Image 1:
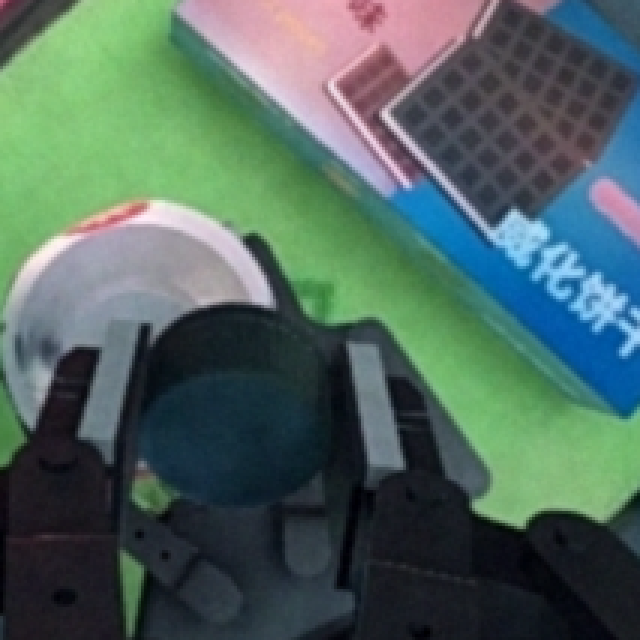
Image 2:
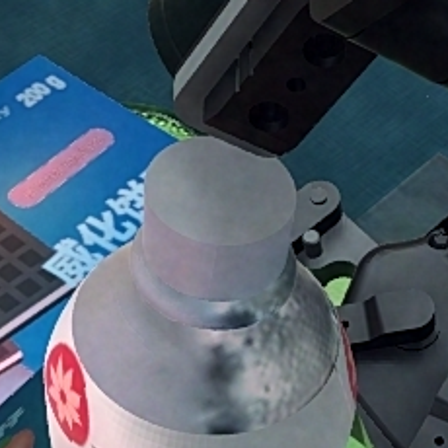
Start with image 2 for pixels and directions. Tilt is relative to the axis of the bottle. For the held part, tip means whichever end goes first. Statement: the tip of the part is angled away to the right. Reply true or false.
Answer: false
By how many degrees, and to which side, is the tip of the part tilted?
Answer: 32° to the left
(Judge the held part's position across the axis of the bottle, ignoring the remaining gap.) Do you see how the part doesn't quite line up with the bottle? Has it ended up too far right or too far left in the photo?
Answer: It's ended up too far left.
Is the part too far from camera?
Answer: Yes
